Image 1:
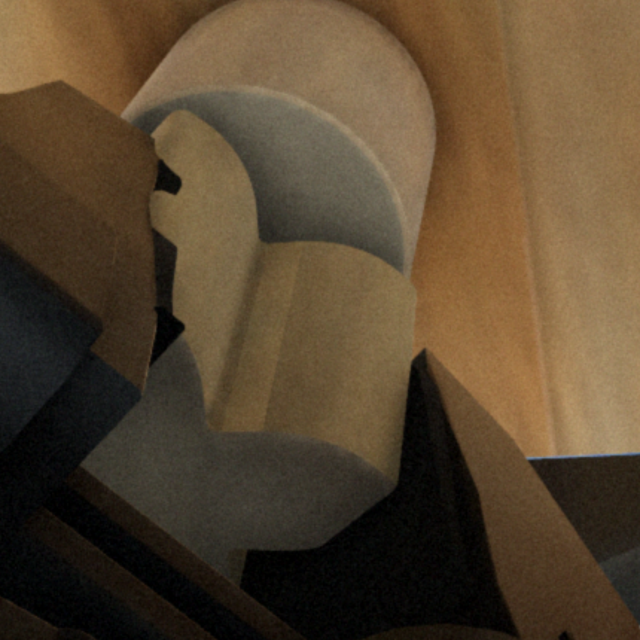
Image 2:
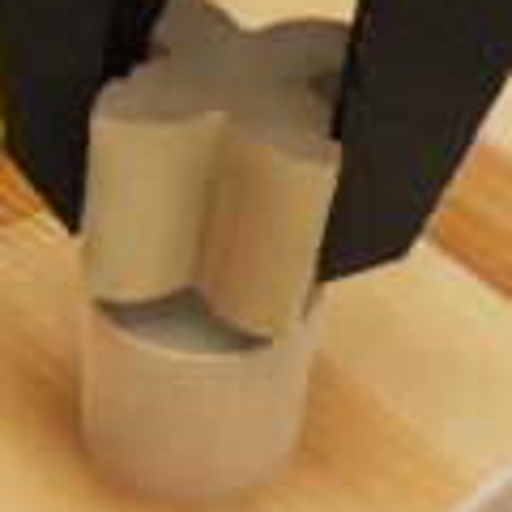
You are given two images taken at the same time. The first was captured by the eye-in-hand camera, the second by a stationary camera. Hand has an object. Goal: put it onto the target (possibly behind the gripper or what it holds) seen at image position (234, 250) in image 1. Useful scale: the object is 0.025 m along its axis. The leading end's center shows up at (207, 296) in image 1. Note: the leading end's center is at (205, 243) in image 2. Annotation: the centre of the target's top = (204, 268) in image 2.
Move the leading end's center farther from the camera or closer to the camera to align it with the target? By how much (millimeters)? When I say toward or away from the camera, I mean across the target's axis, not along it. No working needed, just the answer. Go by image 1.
Closer, 1.9 mm

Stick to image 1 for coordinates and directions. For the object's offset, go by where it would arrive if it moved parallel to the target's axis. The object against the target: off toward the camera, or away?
away

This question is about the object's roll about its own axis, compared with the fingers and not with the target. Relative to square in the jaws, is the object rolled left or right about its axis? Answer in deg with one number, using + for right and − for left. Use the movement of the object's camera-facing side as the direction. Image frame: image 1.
-2

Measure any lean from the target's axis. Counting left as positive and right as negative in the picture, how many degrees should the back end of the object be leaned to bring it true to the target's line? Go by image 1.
4°

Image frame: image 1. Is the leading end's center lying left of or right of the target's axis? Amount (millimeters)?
Left, 0.4 mm

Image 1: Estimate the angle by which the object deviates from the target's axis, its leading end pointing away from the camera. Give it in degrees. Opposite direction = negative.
-3

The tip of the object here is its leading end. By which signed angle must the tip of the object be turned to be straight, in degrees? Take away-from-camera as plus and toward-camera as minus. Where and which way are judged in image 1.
+3°

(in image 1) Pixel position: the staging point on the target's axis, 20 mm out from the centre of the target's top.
(182, 365)

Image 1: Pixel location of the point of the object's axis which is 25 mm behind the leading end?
(147, 488)

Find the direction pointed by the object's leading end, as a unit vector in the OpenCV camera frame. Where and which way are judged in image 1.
[0.23, -0.49, 0.84]

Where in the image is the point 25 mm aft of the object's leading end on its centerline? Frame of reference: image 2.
(236, 70)

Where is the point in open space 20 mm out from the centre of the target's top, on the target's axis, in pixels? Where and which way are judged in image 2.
(214, 135)

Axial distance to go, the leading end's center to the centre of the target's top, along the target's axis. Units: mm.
5.8 mm

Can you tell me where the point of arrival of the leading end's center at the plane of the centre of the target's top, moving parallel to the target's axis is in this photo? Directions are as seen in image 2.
(202, 279)

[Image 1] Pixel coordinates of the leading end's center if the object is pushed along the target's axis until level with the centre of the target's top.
(221, 266)

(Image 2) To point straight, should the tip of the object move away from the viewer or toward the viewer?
toward
